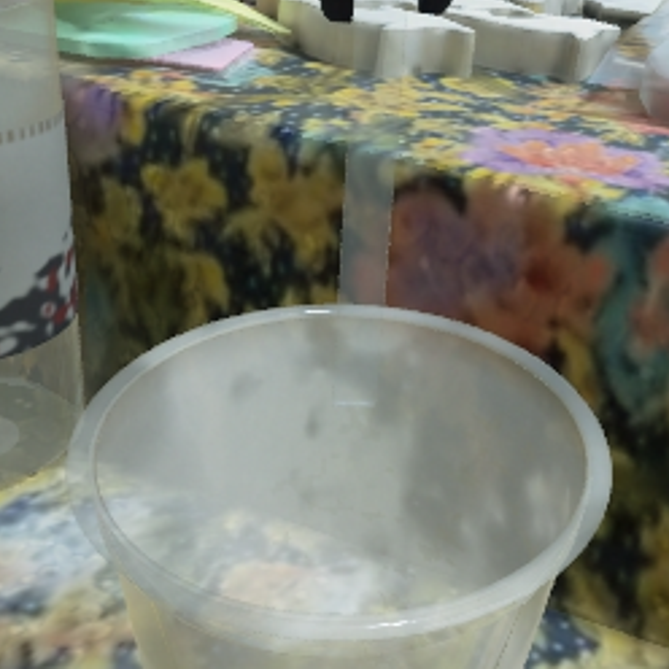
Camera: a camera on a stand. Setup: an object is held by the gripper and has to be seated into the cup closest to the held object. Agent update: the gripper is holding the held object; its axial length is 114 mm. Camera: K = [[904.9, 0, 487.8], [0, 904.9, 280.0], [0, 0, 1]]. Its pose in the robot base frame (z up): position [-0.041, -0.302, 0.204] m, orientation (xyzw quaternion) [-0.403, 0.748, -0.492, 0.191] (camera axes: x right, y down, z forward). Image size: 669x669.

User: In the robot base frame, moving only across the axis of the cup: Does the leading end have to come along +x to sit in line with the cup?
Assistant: no
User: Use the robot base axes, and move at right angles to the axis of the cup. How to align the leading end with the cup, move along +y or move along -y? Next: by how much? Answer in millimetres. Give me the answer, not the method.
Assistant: +y, 2 mm
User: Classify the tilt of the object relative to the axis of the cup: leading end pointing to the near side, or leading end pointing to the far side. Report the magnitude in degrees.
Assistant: near side, 5°
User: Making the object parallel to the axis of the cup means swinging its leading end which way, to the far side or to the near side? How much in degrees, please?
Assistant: far side, 5°
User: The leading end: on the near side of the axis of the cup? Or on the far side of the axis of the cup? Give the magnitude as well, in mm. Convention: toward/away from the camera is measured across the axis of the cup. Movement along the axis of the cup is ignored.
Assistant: far side, 3 mm
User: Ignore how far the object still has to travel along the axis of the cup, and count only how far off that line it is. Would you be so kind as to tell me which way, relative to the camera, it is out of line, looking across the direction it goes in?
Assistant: Away from the camera
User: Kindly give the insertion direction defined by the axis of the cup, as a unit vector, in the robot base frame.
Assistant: [0.00, 0.00, -1.00]
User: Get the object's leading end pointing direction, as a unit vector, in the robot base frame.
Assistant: [-0.07, 0.06, -1.00]
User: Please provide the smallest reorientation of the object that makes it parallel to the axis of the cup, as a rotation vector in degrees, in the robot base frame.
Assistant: [-3, -4, 0]
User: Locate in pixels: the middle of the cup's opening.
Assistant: (352, 426)
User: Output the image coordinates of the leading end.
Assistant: (354, 406)
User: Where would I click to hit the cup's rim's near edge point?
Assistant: (342, 612)
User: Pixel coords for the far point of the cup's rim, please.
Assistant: (358, 310)
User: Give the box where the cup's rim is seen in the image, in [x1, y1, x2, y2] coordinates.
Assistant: [93, 311, 588, 611]
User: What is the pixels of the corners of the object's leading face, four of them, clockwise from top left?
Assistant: (332, 402), (375, 403), (376, 409), (332, 408)
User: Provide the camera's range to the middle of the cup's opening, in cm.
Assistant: 14.7 cm
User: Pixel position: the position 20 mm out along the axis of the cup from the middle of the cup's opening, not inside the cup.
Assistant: (358, 316)
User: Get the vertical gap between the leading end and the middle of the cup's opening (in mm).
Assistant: 2 mm
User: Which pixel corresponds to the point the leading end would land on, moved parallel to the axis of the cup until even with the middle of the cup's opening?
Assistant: (353, 415)
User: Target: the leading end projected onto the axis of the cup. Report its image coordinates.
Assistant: (353, 416)
